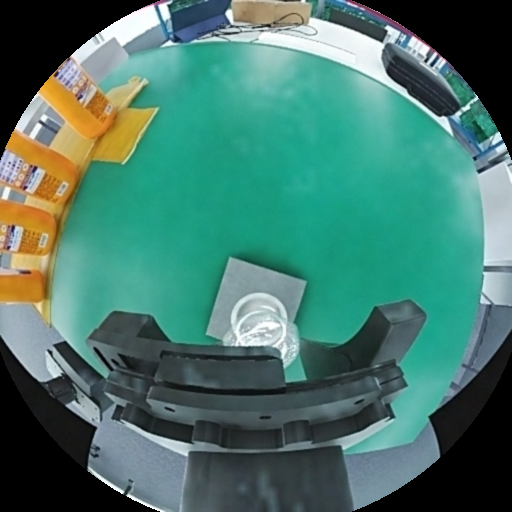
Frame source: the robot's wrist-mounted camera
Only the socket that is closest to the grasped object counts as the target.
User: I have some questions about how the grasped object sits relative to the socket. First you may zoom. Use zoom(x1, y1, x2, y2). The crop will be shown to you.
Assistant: zoom(210, 270, 310, 370)
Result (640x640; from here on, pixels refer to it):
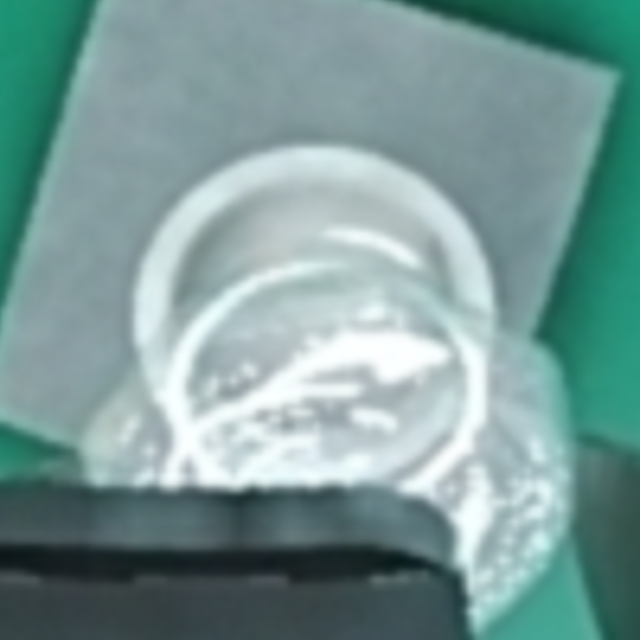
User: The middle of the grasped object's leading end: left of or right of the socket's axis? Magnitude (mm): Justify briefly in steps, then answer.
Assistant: Leading end at x=323, y=347, socket at x=314, y=324
Gap along the axis ≈ 6.4 mm
Pushed straight in, it lands at x=323, y=336
Its miss has a component of 7.8 px right
Scale that way ≈ 6.24 px/mm
Offset = 7.8 / 6.24 = 1.2 mm
So: 1.2 mm right
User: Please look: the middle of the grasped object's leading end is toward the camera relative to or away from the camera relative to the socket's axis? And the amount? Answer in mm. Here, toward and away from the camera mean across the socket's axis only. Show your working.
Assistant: Leading end at x=323, y=347, socket at x=314, y=324
Gap along the axis ≈ 6.4 mm
Pushed straight in, it lands at x=323, y=336
Its miss has a component of 12.8 px away from the camera
Scale that way ≈ 5.9 px/mm
Offset = 12.8 / 5.9 = 2.2 mm
So: 2.2 mm away
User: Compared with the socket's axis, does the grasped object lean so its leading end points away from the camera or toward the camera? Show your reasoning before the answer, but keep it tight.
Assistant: Leading end at x=323, y=347
30 mm back along its center line: x=332, y=464
If it were straight, that would be at x=327, y=407
The difference has a component of 60.7 px away from the camera
At about 6.87 px/mm, that's 60.7 / 6.87 = 8.8 mm
Its rear end leans asin(8.8 / 30) = 17° that way, so its leading end points toward the camera
So: toward
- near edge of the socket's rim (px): x=307, y=175
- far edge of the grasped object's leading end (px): x=327, y=450
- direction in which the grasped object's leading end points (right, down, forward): [-0.02, -0.21, 0.98]
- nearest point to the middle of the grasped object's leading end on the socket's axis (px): x=315, y=334
